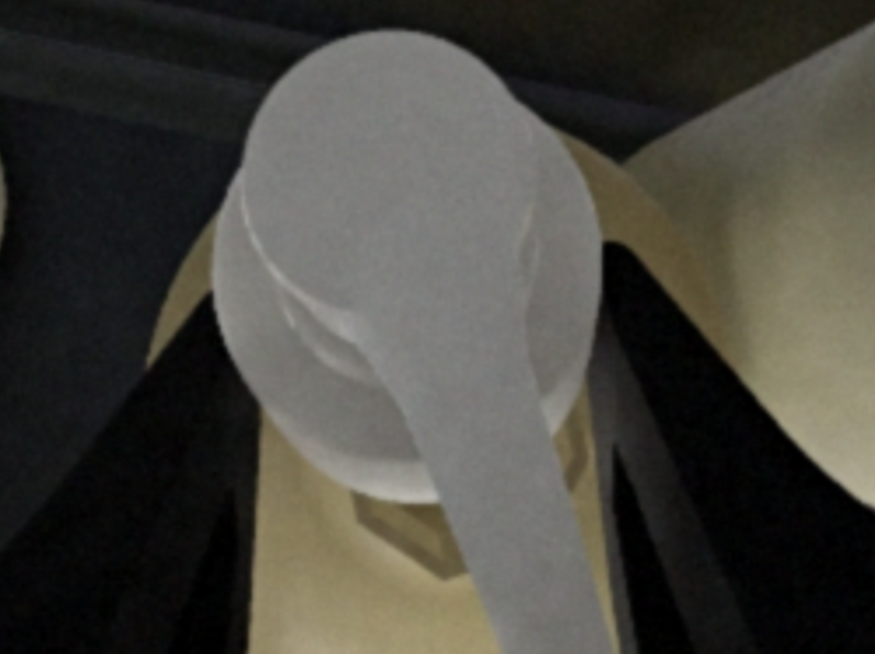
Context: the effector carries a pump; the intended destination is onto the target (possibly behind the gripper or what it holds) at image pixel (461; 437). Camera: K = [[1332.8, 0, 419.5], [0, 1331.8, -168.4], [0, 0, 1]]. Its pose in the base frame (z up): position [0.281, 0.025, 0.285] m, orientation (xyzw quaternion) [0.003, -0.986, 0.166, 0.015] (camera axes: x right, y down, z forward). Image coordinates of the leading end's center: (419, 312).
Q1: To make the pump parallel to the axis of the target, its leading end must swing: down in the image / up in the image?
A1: up

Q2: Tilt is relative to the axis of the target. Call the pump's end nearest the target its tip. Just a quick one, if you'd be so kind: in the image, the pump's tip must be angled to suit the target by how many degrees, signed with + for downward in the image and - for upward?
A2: -13°

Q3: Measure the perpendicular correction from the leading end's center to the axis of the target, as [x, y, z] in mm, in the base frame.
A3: [-4.5, 11.3, 0.0]

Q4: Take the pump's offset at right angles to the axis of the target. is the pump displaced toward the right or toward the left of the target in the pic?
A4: toward the left

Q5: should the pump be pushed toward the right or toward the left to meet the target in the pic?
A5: toward the right

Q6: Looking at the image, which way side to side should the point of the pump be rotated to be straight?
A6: Left

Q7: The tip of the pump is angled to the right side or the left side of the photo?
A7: It is angled to the right side.

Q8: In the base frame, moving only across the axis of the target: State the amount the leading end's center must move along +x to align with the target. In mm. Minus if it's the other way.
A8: -4.5

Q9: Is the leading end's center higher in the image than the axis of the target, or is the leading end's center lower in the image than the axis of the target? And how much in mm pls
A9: higher, 11.3 mm

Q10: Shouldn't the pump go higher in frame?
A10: No
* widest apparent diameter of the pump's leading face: 357 px
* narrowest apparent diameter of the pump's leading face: 341 px
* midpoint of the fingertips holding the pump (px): (418, 320)
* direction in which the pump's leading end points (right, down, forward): [0.05, 0.53, 0.85]
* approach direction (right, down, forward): [-0.03, 0.33, 0.94]
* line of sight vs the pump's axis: 13 deg
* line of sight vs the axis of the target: 6 deg

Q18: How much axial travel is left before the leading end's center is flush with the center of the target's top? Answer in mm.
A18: Unclear when looking along the axis: roughly 4 to 18 mm. A look from the side would help.
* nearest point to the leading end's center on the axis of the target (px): (473, 456)
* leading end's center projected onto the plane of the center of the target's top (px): (414, 310)
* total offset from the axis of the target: 12.1 mm
